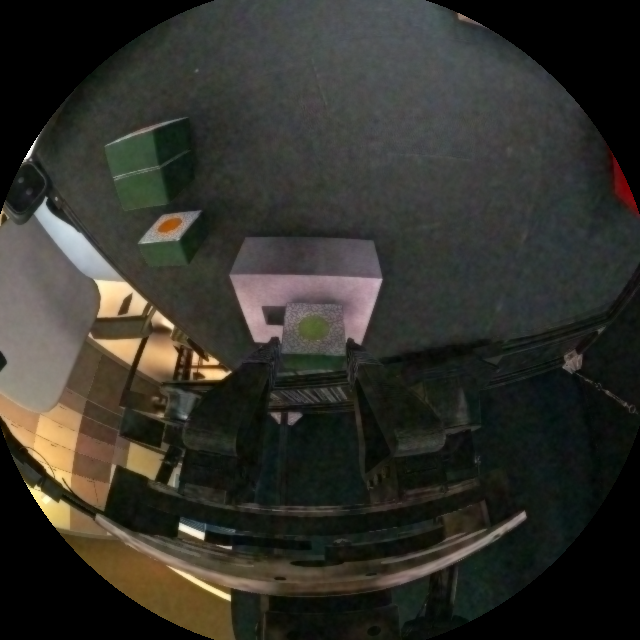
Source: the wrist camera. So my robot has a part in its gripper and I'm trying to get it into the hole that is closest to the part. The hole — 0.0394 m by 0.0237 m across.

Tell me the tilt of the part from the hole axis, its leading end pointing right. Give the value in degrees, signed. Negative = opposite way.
-1
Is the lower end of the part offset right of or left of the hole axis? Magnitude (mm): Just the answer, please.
16 mm right
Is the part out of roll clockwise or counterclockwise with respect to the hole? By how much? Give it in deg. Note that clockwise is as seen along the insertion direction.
1° clockwise
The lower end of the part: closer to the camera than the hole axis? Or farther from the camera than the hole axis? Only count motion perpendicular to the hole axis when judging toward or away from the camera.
Closer
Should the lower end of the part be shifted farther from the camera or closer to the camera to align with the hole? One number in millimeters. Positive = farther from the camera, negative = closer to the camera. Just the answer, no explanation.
11
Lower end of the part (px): (313, 312)
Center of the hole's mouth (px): (290, 316)
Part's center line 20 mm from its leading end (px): (313, 337)
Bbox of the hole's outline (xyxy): [261, 305, 317, 326]
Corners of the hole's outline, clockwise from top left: (261, 305), (317, 307), (316, 326), (266, 325)
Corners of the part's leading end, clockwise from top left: (285, 301), (342, 303), (339, 322), (287, 320)
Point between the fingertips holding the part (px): (313, 341)
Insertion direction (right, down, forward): [0.02, -0.81, 0.59]
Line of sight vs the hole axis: 54°
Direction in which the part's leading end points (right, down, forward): [0.01, -0.81, 0.58]
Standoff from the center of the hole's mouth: 3 mm
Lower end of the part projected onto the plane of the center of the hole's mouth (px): (314, 309)
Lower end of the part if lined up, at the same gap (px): (289, 319)
